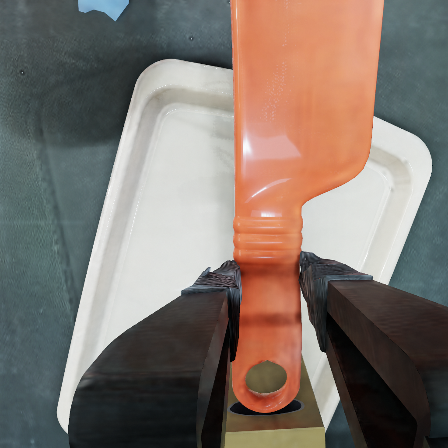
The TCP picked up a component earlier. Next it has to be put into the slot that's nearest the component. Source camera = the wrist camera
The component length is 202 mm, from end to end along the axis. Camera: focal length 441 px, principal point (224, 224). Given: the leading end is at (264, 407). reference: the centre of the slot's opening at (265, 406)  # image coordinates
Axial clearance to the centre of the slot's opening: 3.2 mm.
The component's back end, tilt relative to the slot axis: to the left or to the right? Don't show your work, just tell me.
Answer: Right
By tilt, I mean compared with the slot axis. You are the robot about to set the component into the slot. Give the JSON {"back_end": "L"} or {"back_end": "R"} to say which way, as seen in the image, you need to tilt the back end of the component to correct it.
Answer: {"back_end": "L"}
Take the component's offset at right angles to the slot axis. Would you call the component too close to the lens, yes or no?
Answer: Yes
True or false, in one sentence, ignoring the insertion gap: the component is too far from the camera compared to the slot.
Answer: False, it is not too far from the camera.
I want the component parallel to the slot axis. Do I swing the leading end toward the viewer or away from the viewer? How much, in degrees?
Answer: Toward, 9°
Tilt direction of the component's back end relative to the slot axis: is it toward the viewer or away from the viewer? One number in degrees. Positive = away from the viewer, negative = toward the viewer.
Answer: -9
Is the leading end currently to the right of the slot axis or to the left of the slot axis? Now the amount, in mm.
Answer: Left, 0.5 mm
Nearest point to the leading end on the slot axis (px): (264, 398)
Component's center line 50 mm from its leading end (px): (270, 295)
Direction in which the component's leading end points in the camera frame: [-0.01, 0.92, 0.38]
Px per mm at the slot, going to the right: 2.5
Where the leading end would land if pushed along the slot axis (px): (264, 415)
